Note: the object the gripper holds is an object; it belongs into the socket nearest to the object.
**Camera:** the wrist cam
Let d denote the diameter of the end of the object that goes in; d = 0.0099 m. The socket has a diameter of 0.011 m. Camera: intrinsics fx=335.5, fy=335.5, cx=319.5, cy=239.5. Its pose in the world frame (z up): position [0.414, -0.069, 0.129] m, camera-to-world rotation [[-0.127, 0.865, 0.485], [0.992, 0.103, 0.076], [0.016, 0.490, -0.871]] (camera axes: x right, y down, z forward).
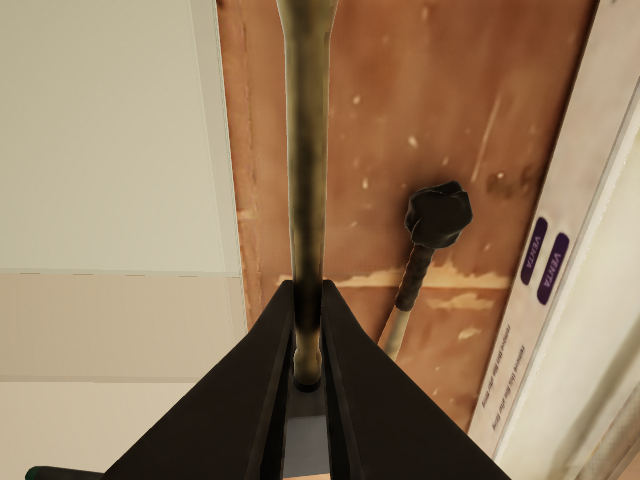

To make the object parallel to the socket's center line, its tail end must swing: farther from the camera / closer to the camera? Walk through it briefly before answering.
If it were straight, the object would be seen about 39° from end-on
It's seen about 36° from end-on
Its tail end leans 39 - 36 = 3° closer to the camera, so its leading end points farther from the camera
Answer: Farther

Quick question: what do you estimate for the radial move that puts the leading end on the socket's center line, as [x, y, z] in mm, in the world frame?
[0.0, 0.0, 0.4]

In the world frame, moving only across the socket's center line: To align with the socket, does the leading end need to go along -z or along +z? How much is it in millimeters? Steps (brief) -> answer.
Move right ≈ 0.0 mm, along [0.00, 0.99, 0.12]
Move farther from the camera ≈ -0.4 mm, along [0.00, 0.12, -0.99]
z: 0.0 × 0.12 + -0.4 × -0.99 = 0.4 mm
Answer: +z, 0.4 mm

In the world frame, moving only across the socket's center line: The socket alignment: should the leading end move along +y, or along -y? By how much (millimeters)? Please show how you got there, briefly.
Move right ≈ 0.0 mm, along [0.00, 0.99, 0.12]
Move farther from the camera ≈ -0.4 mm, along [0.00, 0.12, -0.99]
y: 0.0 × 0.99 + -0.4 × 0.12 = 0.0 mm
Answer: 0.0 mm

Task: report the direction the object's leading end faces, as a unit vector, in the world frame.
[0.99, 0.11, -0.05]

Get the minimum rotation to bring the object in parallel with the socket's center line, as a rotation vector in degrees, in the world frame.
[0, -3, -6]

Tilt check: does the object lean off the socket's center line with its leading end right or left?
Right

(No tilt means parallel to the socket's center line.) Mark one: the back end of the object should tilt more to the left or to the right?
right

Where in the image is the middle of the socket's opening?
[306, 379]

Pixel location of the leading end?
[307, 374]

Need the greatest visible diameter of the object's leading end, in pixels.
27 px

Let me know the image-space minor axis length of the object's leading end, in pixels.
23 px

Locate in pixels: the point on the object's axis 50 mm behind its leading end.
[307, 267]

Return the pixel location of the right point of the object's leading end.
[320, 375]

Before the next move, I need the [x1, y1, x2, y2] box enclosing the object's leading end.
[294, 362, 321, 386]

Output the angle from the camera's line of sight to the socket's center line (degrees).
38°

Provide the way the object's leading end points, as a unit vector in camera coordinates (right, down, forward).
[-0.02, 0.84, 0.54]

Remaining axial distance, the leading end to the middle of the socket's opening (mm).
2.7 mm

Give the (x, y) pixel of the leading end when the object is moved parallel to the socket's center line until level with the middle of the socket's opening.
[306, 378]
